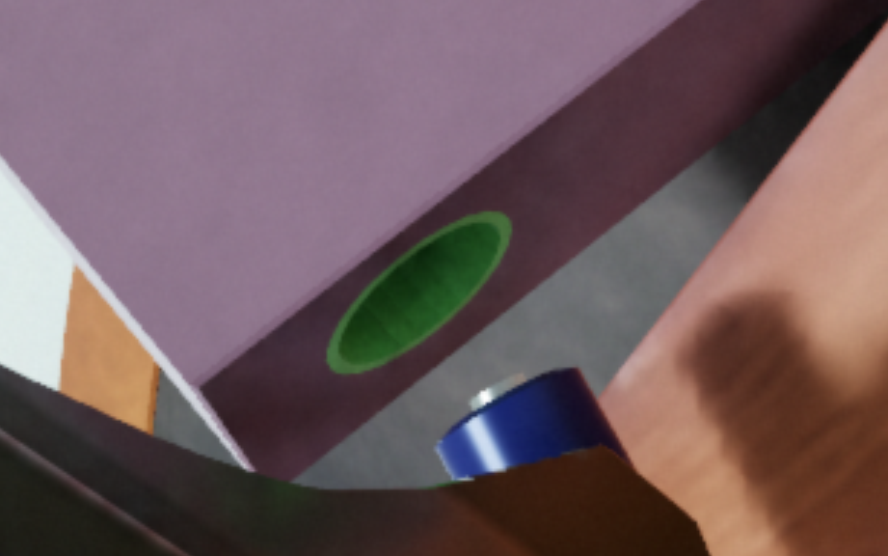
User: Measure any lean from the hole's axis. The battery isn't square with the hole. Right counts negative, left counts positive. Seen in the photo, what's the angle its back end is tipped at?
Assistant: 11.6°
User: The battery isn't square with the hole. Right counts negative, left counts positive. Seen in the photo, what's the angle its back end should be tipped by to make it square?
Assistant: -11.6°
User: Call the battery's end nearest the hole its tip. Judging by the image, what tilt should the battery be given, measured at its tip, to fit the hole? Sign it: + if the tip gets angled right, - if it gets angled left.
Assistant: -11.6°
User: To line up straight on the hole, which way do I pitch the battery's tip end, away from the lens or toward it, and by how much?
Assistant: Away from the lens, 10.9°
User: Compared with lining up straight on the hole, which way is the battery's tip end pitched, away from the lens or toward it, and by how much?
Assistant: Toward the lens, 10.9°
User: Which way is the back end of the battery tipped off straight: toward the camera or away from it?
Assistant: The back end is tipped away from the camera.
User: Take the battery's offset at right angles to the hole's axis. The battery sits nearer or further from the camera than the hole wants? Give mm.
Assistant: Further, 8.8 mm.
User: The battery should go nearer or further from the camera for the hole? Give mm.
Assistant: Nearer, 8.8 mm.
